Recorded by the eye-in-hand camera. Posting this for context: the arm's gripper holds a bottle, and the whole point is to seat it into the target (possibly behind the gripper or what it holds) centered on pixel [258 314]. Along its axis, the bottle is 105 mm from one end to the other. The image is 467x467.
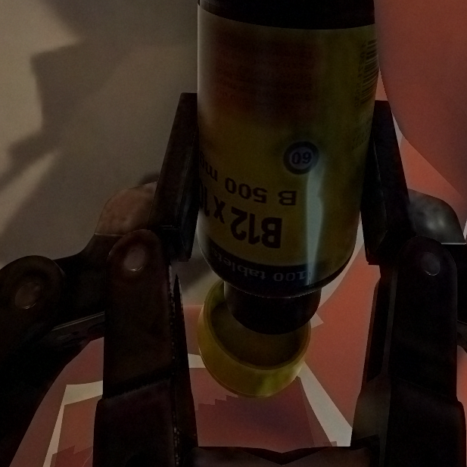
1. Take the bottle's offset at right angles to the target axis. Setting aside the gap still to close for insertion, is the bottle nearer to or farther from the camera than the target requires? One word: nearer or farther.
nearer
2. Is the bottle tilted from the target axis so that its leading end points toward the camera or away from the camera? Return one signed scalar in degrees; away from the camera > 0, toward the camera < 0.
+6
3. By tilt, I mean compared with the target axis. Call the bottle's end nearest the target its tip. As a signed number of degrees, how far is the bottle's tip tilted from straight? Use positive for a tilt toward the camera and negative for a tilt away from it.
-6°
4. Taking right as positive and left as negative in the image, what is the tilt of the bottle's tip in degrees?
12°
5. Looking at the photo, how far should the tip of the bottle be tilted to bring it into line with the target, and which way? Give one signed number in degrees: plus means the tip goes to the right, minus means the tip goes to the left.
-12°
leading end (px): (272, 286)
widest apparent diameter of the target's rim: 101 px
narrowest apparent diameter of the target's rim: 85 px
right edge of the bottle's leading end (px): (320, 299)
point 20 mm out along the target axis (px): (273, 269)
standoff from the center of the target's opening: 22.9 mm
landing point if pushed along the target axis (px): (254, 341)
